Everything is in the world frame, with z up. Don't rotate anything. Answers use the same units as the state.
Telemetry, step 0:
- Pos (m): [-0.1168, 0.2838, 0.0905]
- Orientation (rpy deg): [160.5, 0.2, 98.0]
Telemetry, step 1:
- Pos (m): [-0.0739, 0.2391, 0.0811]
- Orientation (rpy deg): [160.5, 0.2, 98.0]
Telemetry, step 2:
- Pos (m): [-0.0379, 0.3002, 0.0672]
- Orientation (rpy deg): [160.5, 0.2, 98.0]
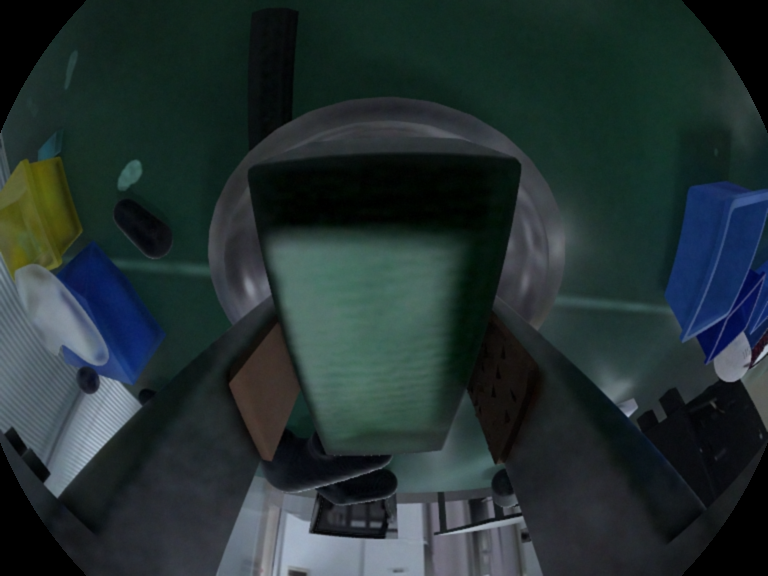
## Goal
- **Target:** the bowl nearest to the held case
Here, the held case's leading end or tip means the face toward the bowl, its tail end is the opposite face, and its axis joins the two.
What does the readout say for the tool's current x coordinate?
-0.0379

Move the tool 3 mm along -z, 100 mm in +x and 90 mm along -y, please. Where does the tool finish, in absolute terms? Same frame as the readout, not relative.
[0.0621, 0.2102, 0.0642]

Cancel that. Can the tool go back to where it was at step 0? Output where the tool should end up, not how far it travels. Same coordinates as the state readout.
[-0.1168, 0.2838, 0.0905]
